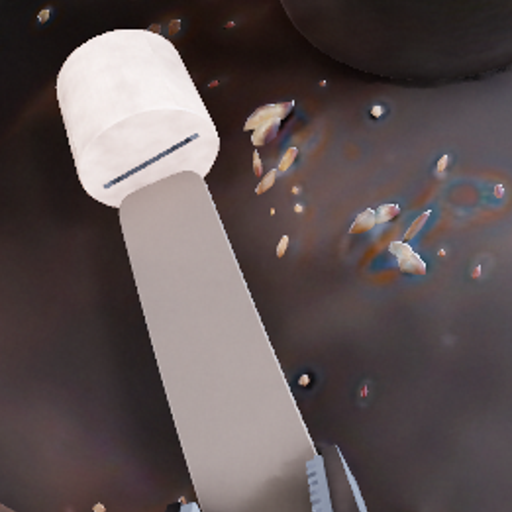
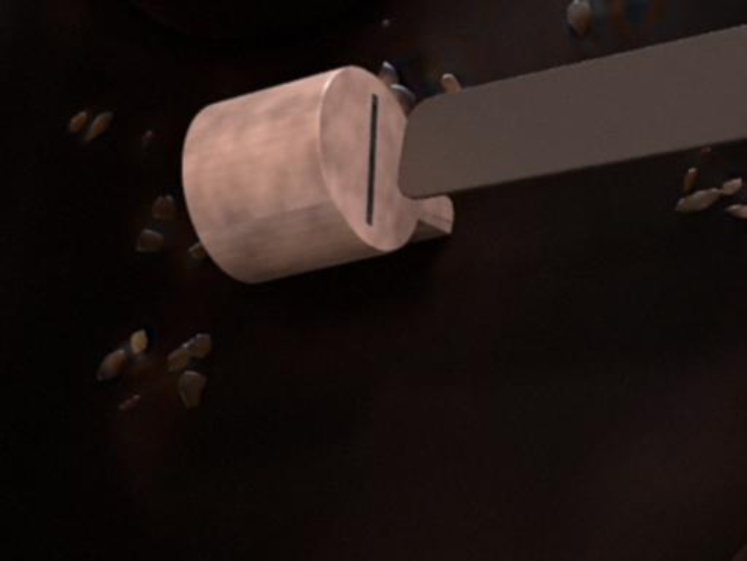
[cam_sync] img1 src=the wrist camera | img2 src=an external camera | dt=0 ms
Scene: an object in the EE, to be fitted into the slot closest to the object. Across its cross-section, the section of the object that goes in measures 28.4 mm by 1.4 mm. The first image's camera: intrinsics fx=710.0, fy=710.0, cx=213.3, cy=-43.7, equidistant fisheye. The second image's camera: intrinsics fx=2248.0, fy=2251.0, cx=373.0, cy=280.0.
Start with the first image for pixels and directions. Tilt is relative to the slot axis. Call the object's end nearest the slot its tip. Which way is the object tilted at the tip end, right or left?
Right

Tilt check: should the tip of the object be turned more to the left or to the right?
left

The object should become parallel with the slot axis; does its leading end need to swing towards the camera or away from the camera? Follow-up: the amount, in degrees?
0.1° away

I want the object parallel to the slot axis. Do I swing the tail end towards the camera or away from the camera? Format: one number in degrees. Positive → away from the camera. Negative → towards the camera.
-0.1

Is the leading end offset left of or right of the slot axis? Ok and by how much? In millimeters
0.6 mm left

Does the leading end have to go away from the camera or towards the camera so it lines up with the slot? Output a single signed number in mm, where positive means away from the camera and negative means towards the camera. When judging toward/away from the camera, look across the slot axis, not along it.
0.3

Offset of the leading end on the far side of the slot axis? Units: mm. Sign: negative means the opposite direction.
-0.3

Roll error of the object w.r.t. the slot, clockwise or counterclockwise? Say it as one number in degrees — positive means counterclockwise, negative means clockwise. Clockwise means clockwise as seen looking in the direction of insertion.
-6.2

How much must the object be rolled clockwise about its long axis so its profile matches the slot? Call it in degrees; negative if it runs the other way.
-6.2
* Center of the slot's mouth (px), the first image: [150, 161]
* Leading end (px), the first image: [156, 182]
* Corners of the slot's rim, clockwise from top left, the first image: [109, 181], [188, 137], [191, 140], [113, 185]
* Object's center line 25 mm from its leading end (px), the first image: [176, 246]
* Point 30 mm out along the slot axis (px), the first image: [179, 234]
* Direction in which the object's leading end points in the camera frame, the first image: [-0.29, -0.52, 0.81]
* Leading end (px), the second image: [402, 152]
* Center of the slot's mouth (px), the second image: [372, 158]
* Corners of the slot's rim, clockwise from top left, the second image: [372, 103], [377, 107], [372, 215], [367, 212]
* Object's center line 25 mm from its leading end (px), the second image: [491, 133]
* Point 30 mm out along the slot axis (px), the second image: [479, 131]
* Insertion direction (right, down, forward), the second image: [-0.84, 0.18, 0.51]
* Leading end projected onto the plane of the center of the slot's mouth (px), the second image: [371, 160]
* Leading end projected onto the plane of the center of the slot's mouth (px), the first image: [148, 161]

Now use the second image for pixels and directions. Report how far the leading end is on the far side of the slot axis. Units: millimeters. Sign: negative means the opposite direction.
-0.7
